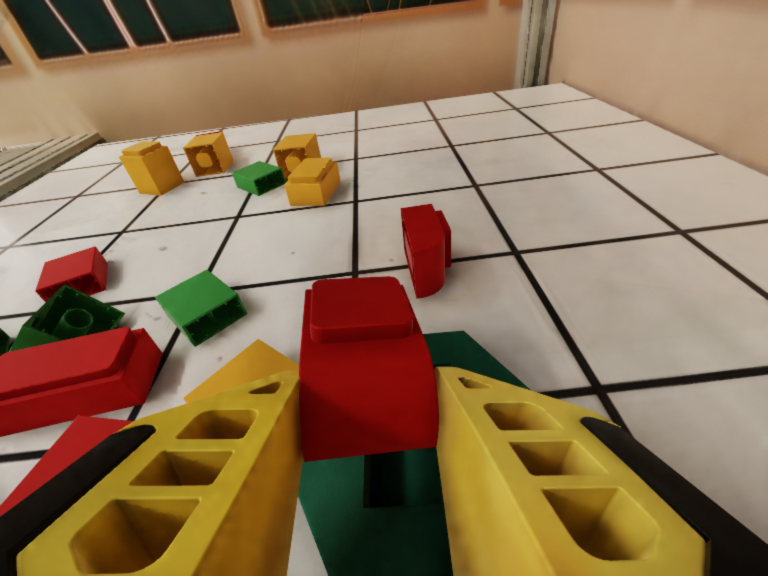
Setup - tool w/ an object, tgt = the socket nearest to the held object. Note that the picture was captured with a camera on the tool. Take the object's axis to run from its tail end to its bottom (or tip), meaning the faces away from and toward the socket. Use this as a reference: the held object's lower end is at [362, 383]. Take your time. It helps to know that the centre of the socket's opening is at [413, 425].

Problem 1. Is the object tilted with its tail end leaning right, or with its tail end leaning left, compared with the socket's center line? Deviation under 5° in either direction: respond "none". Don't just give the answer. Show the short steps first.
Bottom at [362, 383]
20 mm back along its center line: [361, 326]
If it were straight, that would be at [350, 336]
The difference has a component of 12.0 px right
At about 3.82 px/mm, that's 12.0 / 3.82 = 3.1 mm
Its tail end leans asin(3.1 / 20) = 9° that way, so its bottom points left
So: right

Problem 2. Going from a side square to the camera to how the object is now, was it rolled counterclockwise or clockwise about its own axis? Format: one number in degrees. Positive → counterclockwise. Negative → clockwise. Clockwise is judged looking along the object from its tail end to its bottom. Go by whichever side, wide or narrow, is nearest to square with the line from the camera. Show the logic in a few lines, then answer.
Across its bottom, its midline runs from [307, 388] to [415, 378]
Square to the camera, that would run from [307, 384] to [416, 381]
So it's rolled about 5° counterclockwise
So: 5

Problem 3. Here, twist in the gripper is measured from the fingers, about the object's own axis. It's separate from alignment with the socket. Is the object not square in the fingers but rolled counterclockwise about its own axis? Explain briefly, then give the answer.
Across its bottom, its midline runs from [307, 388] to [415, 378]
Square in the fingers, that would run from [307, 383] to [416, 382]
So it's rolled about 6° counterclockwise
So: yes

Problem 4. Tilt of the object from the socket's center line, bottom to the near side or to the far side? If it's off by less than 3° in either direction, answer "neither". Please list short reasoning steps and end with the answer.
If it were straight, the object would be seen about 37° from end-on
It's seen about 47° from end-on
Its tail end leans 47 - 37 = 10° to the far side, so its bottom points to the near side
So: near side

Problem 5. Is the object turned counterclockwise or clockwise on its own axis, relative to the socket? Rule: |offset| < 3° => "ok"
counterclockwise

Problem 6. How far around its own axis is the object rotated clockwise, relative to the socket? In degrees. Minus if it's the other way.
-8
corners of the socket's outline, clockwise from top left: [366, 370], [451, 363], [479, 501], [362, 508]
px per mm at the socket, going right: 3.0
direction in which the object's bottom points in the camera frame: [-0.02, 0.88, 0.48]
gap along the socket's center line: 25.3 mm
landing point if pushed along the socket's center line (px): [373, 428]
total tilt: 13°
